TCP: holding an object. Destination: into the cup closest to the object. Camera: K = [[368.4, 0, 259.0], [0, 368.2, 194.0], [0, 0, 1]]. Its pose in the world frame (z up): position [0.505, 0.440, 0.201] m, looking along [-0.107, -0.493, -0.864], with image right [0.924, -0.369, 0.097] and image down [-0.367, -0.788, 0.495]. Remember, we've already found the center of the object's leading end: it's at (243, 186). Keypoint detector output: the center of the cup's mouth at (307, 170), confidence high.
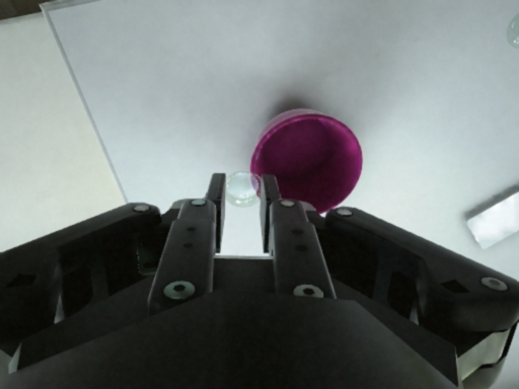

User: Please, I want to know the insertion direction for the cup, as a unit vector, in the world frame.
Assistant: [0.00, 0.00, -1.00]
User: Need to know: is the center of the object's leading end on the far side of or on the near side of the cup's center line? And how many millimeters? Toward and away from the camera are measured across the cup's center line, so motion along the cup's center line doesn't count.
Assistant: 10.3 mm to the near side
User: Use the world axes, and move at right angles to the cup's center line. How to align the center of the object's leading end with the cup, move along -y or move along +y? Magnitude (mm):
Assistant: 13.4 mm -y
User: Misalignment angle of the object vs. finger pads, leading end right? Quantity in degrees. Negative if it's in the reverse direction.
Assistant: 0
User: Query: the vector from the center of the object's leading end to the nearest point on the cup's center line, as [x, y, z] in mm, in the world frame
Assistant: [30.8, -13.4, 0.0]
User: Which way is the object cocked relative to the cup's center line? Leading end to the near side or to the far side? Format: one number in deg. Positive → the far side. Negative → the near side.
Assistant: -4
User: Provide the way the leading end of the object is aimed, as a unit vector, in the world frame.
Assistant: [0.10, 0.07, -0.99]
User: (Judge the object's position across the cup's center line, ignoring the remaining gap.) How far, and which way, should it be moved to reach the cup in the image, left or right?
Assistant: 32.0 mm right
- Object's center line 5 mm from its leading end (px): (243, 192)
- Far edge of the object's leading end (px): (248, 201)
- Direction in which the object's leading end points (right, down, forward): [-0.03, -0.58, 0.81]
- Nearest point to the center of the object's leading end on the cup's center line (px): (313, 184)
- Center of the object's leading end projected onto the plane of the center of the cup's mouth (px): (241, 171)
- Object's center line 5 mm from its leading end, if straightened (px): (243, 191)
